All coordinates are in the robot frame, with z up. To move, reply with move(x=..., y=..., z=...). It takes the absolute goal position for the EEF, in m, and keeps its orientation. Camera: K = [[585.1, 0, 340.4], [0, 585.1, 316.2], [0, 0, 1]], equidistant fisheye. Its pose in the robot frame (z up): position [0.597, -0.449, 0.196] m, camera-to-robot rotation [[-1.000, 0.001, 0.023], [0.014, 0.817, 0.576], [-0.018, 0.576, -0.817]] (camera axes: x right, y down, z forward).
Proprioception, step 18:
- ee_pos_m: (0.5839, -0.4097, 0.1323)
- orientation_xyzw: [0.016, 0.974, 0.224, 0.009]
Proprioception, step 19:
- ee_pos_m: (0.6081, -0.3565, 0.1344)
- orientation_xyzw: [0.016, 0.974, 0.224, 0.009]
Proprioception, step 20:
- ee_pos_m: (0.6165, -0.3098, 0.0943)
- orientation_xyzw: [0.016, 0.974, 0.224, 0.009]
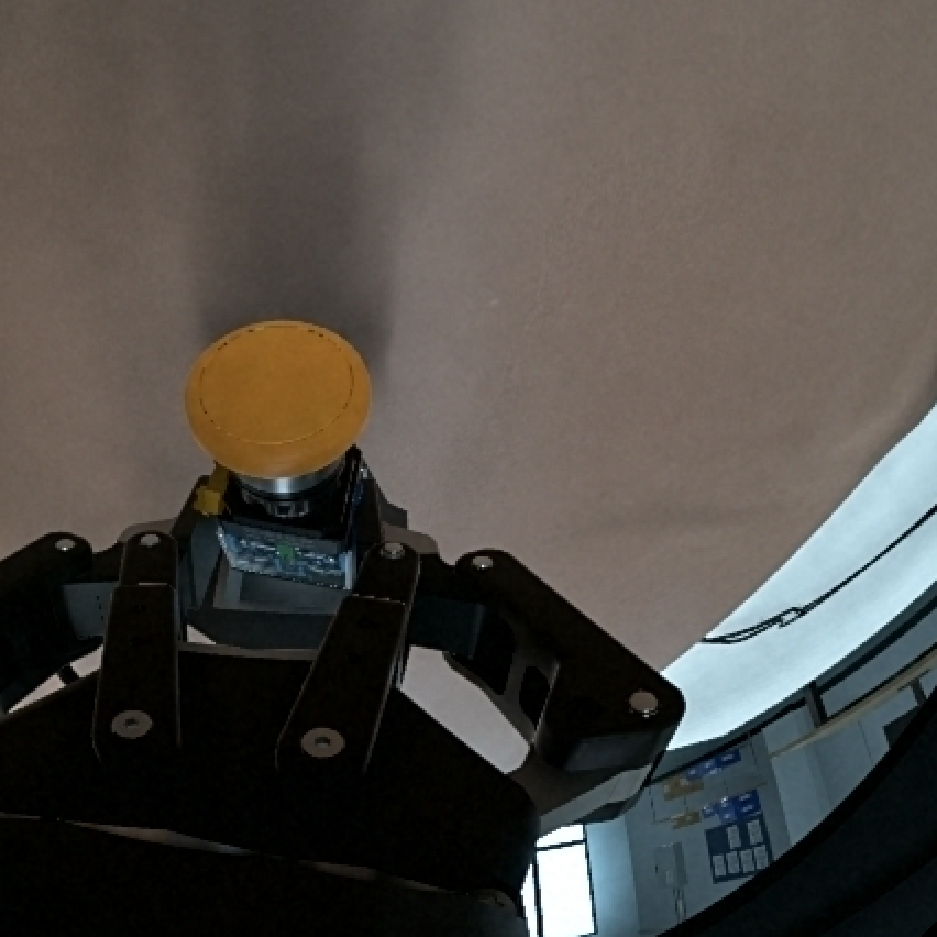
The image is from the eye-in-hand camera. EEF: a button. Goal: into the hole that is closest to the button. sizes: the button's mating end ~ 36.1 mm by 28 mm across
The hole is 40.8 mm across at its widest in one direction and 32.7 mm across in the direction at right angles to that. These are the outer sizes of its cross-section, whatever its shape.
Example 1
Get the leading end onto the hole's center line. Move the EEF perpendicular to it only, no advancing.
move(x=0.6193, y=-0.3098, z=0.0955)

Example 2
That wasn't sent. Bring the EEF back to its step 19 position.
move(x=0.6081, y=-0.3565, z=0.1344)

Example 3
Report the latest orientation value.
[0.016, 0.974, 0.224, 0.009]

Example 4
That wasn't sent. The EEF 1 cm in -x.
move(x=0.6065, y=-0.3098, z=0.0943)
